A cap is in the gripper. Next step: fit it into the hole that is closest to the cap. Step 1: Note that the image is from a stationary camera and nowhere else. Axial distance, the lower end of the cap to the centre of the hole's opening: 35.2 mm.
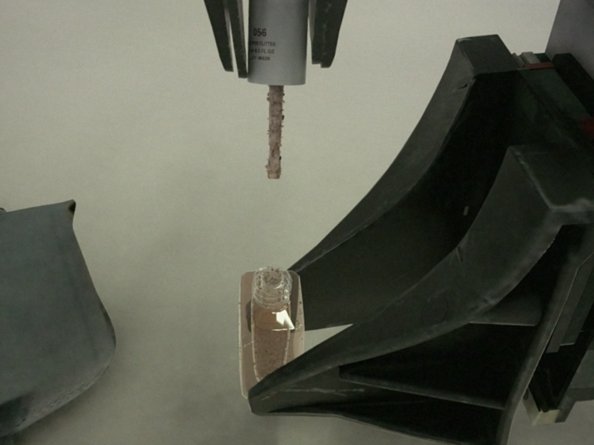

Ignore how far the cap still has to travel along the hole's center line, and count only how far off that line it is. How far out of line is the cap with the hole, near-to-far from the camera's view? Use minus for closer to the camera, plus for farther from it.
+2 mm

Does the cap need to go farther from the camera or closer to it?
Closer to the camera, by 2 mm.

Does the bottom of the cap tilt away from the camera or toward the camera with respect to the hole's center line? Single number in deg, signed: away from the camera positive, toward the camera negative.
-25

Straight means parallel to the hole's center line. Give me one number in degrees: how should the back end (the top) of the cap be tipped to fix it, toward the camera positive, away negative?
+25°

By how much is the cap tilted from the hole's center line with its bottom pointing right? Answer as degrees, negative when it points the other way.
-1

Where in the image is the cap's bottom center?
[273, 180]

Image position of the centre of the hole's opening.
[272, 276]

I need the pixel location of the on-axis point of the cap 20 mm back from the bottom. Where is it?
[275, 103]

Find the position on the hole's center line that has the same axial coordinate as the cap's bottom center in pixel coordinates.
[273, 184]

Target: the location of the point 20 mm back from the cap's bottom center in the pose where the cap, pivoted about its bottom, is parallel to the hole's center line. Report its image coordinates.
[274, 115]

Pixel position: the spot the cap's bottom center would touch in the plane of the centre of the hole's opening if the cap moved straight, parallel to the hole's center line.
[272, 271]
